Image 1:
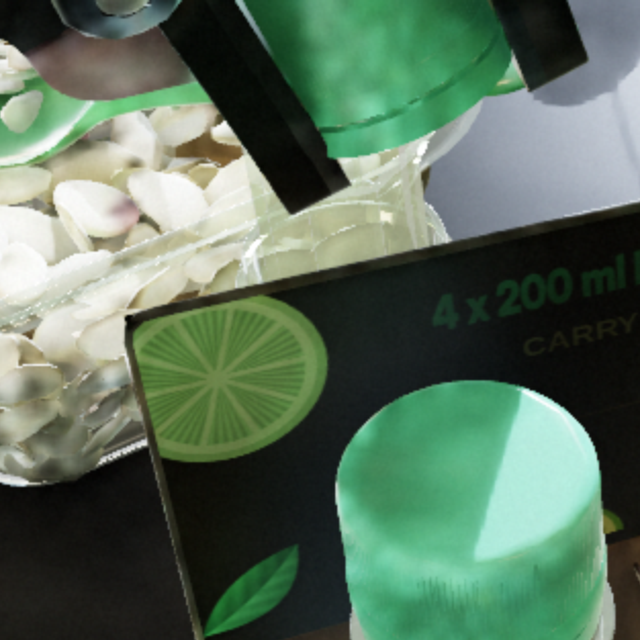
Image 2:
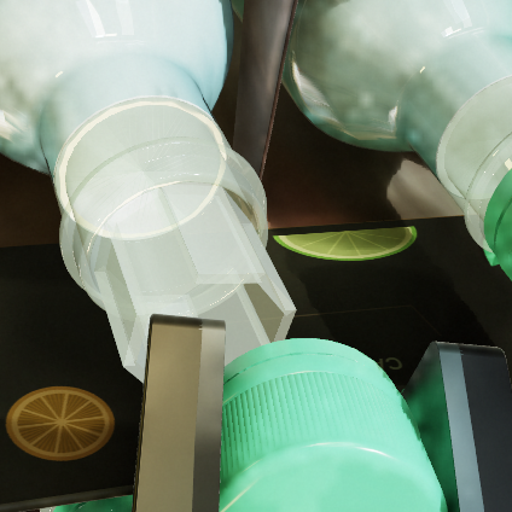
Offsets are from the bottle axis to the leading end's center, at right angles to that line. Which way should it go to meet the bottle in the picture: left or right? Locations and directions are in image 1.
Left
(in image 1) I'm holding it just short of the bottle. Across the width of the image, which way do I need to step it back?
To the left.
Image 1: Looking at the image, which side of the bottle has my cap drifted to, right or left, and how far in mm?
Right, 9.3 mm
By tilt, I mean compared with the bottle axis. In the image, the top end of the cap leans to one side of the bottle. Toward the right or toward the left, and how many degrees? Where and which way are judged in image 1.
Toward the left, 18.6°
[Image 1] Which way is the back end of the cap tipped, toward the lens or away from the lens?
Away from the lens
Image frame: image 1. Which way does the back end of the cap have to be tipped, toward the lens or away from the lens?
Toward the lens
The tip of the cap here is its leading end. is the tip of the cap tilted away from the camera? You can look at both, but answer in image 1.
no
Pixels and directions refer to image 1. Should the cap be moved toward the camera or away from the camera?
away from the camera
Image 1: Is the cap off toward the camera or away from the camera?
toward the camera
